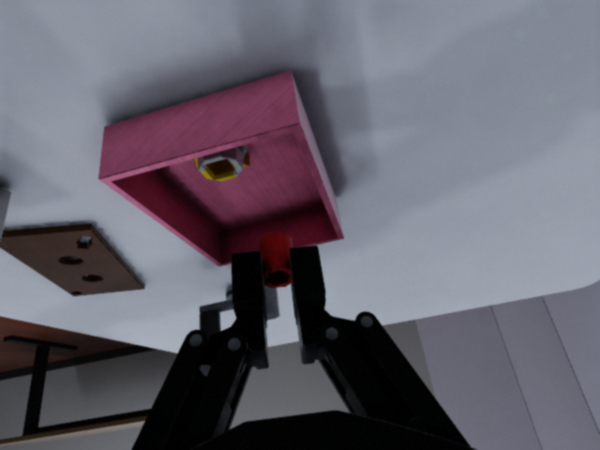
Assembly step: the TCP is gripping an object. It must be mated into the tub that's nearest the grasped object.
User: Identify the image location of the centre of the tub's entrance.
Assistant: (247, 215)
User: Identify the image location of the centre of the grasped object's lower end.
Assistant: (284, 248)
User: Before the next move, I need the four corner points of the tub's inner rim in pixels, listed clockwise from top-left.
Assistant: (109, 181), (294, 130), (338, 238), (221, 264)
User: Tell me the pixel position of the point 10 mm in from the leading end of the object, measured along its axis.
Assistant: (287, 271)
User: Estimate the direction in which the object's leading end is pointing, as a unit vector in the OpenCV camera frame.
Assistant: [-0.12, -0.75, 0.65]
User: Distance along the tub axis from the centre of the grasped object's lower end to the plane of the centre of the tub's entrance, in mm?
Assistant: 29.6 mm
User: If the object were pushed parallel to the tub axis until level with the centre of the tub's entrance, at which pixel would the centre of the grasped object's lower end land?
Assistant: (275, 178)
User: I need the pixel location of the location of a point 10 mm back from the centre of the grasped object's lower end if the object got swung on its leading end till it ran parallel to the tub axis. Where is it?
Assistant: (287, 274)
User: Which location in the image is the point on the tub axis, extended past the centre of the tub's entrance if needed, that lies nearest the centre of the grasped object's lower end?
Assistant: (253, 278)
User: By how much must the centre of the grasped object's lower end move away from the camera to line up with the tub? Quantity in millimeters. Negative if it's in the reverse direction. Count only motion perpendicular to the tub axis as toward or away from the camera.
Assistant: 27.7
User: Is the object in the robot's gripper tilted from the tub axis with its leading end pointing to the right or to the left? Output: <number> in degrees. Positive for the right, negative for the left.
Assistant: 1.1
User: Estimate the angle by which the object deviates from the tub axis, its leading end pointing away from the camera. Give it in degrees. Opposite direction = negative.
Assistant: 14.0
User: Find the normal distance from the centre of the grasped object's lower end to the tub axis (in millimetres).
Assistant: 30.6 mm
